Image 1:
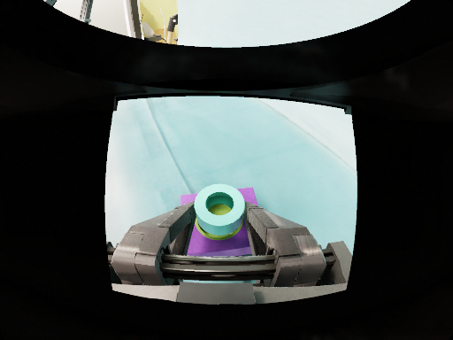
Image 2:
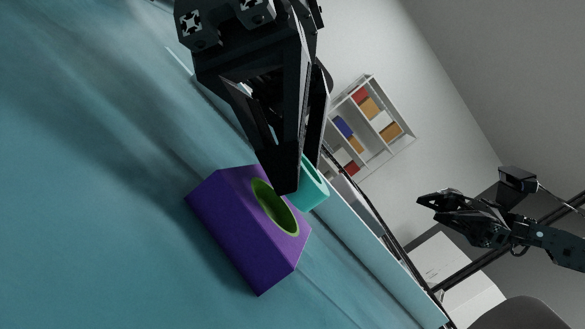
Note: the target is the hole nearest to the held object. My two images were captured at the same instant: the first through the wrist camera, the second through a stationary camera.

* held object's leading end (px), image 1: (219, 214)
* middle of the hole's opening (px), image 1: (219, 217)
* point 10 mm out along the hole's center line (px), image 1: (218, 212)
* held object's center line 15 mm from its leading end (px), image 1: (219, 205)
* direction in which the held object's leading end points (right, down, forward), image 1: [-0.02, 0.69, 0.72]
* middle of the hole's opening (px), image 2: (275, 205)
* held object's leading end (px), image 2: (288, 186)
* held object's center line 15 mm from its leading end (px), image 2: (305, 172)
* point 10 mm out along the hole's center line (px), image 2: (287, 196)
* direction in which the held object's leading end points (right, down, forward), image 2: [-0.78, 0.59, 0.19]
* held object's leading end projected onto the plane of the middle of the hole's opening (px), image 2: (271, 199)
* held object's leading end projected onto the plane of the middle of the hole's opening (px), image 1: (220, 221)
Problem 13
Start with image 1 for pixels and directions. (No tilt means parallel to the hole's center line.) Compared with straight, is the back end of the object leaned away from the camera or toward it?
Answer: Away from the camera
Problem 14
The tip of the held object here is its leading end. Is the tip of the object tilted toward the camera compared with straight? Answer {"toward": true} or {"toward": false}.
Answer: {"toward": true}
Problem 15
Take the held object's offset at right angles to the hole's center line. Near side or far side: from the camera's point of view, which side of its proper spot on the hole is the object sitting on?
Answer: Near side
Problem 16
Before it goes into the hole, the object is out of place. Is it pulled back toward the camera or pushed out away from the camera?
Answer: Pulled back
